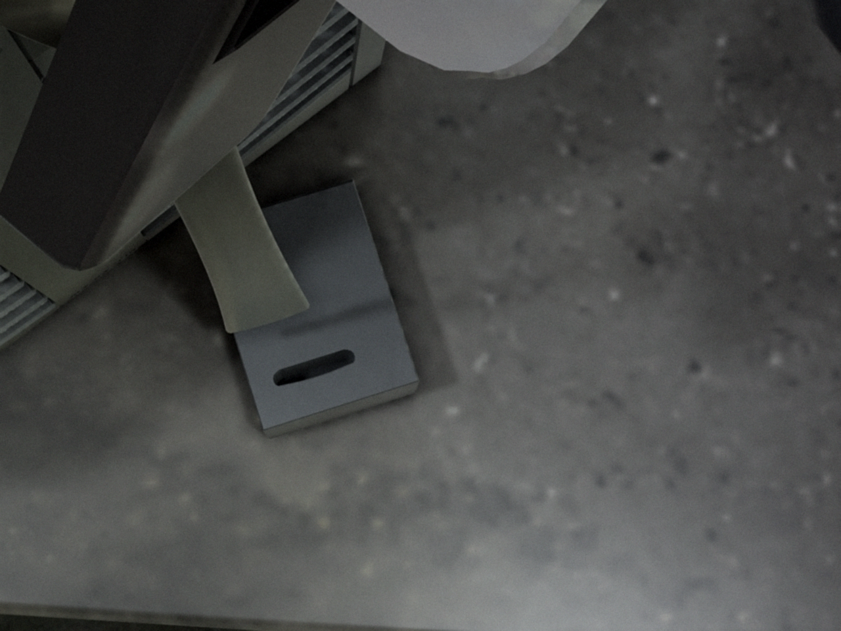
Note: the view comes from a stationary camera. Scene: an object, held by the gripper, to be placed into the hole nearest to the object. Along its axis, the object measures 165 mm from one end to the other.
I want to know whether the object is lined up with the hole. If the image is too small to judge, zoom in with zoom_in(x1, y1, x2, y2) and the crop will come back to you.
zoom_in(170, 220, 410, 460)
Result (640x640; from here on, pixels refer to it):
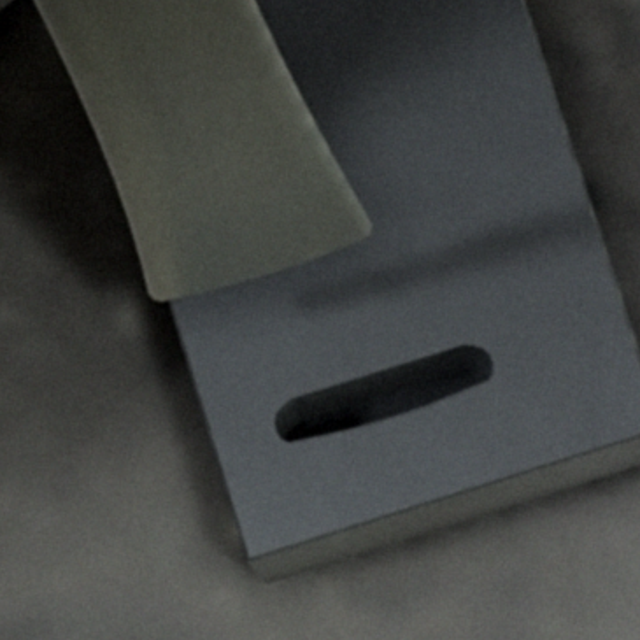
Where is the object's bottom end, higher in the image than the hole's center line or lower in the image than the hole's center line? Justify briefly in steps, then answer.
Lower end at [261, 260], hole at [384, 394]
Gap along the axis ≈ 15.9 mm
Pushed straight in, it lands at [278, 303]
Its miss has a component of 90.4 px toward the top of the picture
Scale that way ≈ 14.72 px/mm
Offset = 90.4 / 14.72 = 6.1 mm
Final answer: Higher
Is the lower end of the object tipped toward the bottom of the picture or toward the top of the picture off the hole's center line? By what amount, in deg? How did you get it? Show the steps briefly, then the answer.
Lower end at [261, 260]
50 mm back along its center line: [181, 97]
If it were straight, that would be at [186, 70]
The difference has a component of 26.6 px toward the bottom of the picture
At about 20.5 px/mm, that's 26.6 / 20.5 = 1.3 mm
Its upper end leans asin(1.3 / 50) = 1° that way, so its lower end points toward the top of the picture
Final answer: 1° up
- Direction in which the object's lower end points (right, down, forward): [-0.05, 0.16, 0.99]
